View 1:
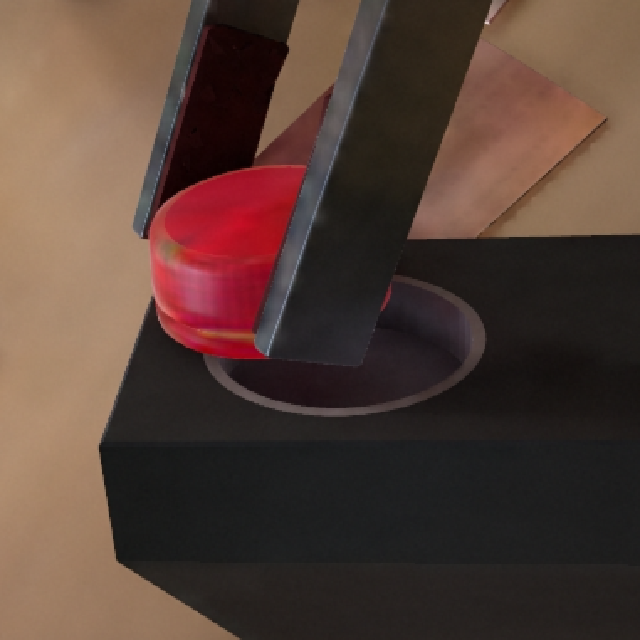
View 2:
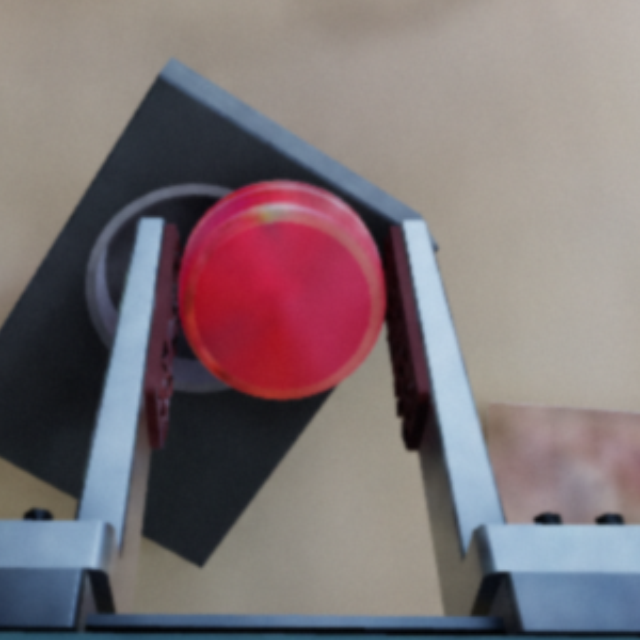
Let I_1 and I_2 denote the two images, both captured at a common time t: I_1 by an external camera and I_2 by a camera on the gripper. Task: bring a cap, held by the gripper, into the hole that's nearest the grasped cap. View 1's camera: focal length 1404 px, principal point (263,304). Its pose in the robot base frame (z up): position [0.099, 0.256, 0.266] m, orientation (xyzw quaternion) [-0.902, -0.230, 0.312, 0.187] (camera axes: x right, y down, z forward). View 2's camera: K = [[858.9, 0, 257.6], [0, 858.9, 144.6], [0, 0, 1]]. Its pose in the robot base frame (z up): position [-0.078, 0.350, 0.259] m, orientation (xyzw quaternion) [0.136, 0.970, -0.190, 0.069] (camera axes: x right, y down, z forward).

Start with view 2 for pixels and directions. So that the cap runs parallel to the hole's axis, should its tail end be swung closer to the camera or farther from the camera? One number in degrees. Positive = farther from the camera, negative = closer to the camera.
+3

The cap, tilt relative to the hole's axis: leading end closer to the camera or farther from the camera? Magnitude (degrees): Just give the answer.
farther, 3 degrees

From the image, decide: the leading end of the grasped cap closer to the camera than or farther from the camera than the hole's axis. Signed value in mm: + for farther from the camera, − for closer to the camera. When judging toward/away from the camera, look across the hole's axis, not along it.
-5.3

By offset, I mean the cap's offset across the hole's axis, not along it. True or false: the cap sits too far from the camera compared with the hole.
False
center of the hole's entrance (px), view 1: (343,337)
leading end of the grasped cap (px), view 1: (273,297)
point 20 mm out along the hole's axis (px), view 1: (337,229)
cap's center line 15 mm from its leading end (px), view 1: (263,220)
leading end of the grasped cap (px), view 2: (280,276)
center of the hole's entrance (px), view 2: (197,291)
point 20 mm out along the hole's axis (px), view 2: (188,334)
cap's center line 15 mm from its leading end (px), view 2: (282,303)
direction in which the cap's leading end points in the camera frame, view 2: [0.01, -0.19, 0.98]
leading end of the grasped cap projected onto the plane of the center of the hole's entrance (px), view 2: (280,274)
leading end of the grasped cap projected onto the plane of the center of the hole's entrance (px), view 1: (274,302)
